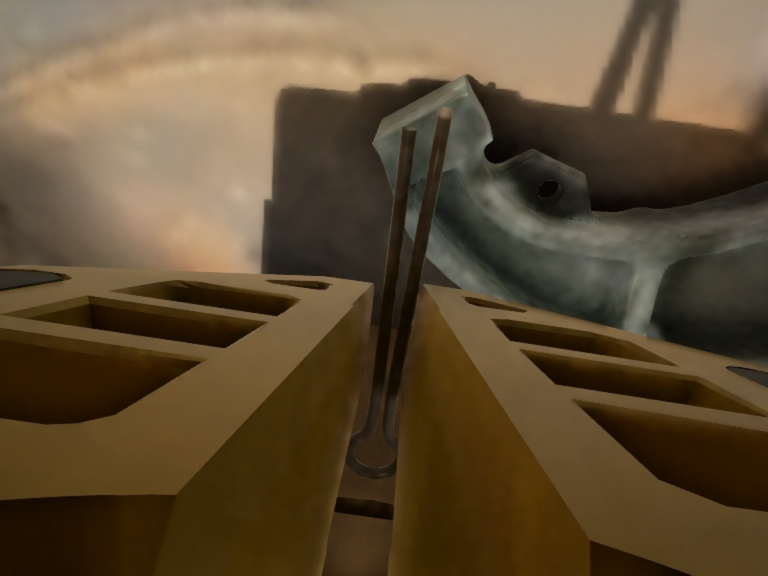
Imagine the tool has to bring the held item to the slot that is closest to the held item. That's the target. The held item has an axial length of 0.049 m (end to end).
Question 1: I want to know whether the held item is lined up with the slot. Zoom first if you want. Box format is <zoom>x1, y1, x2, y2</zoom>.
<zoom>180, 210, 530, 560</zoom>
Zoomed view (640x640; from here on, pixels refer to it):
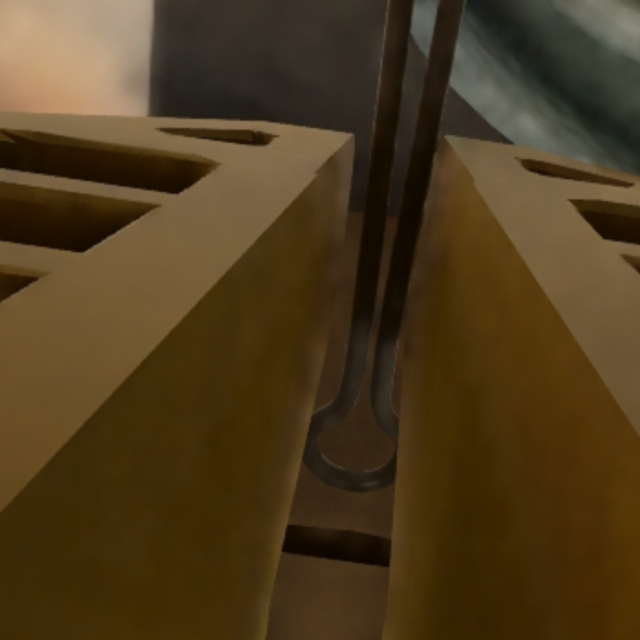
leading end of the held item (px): (349, 489)
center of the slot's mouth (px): (337, 544)
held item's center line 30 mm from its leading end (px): (406, 121)
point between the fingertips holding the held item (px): (388, 239)
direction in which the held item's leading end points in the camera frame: [-0.12, 0.87, 0.47]
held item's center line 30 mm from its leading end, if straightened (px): (400, 119)
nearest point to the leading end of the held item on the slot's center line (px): (348, 461)
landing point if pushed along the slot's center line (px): (338, 573)
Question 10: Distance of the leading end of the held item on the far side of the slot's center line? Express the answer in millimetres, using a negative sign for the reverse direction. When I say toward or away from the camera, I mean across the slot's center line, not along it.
-2.8
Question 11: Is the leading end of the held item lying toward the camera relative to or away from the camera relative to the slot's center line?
toward
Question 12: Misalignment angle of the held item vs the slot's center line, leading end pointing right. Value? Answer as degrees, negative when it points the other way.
-1
